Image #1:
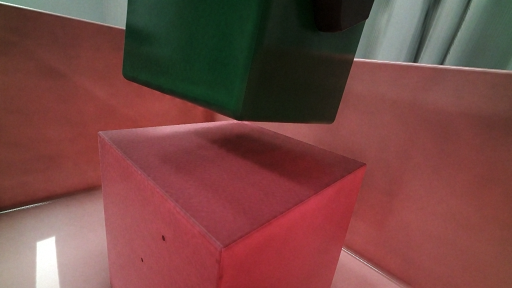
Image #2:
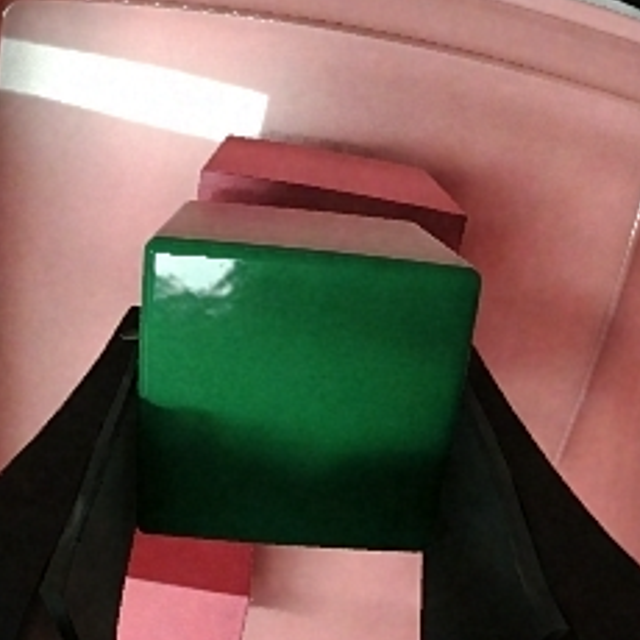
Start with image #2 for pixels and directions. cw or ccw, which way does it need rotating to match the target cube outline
cw

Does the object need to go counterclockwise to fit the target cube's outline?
No

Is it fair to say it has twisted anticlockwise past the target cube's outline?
Yes

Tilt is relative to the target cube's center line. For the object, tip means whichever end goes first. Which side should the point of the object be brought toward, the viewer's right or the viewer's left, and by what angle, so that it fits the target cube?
The viewer's right, 2°

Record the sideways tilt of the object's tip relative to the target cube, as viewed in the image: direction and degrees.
Left, 2°

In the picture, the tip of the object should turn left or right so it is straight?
right

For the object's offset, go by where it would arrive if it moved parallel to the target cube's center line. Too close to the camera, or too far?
Too close.

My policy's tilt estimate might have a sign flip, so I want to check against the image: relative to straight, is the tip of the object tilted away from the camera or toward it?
The tip is tilted away from the camera.

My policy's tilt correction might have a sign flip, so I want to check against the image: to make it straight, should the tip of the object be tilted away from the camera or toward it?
The tip should be tilted toward the camera.

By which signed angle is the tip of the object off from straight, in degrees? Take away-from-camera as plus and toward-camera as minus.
+5°

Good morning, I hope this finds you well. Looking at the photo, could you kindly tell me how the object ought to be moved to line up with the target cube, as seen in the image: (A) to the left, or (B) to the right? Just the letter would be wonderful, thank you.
B
